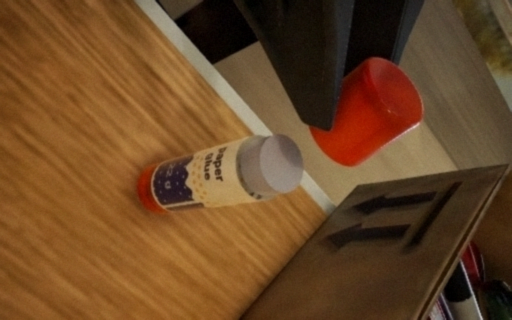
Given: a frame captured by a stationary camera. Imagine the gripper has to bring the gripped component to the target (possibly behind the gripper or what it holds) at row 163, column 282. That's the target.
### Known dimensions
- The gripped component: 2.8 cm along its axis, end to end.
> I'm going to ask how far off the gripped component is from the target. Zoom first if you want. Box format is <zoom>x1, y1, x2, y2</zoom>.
<zoom>210, 40, 470, 300</zoom>
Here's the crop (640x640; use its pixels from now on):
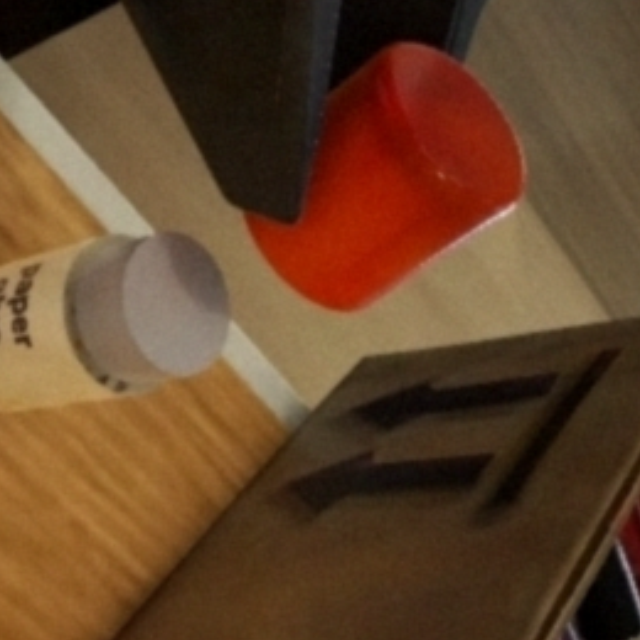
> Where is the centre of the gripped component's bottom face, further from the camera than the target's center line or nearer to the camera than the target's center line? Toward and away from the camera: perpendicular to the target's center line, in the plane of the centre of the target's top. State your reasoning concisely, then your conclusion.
Leading end at x=313, y=230, target at x=178, y=303
Gap along the axis ≈ 18.7 mm
Pushed straight on, it lands at x=220, y=253
Its miss has a component of 52.2 px further from the camera
Scale that way ≈ 4.63 px/mm
Offset = 52.2 / 4.63 = 11.3 mm
Answer: Further
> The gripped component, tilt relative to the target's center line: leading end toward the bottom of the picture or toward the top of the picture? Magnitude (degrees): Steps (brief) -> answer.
Leading end at x=313, y=230
20 mm back along its center line: x=413, y=152
If it were straight, that would be at x=430, y=200
The difference has a component of 50.5 px toward the top of the picture
At about 7.63 px/mm, that's 50.5 / 7.63 = 6.6 mm
Its rear end leans asin(6.6 / 20) = 19° that way, so its leading end points toward the bottom of the picture
Answer: Down, 19°
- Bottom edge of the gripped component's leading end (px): x=358, y=311
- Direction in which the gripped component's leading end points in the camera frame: [-0.55, 0.47, 0.69]
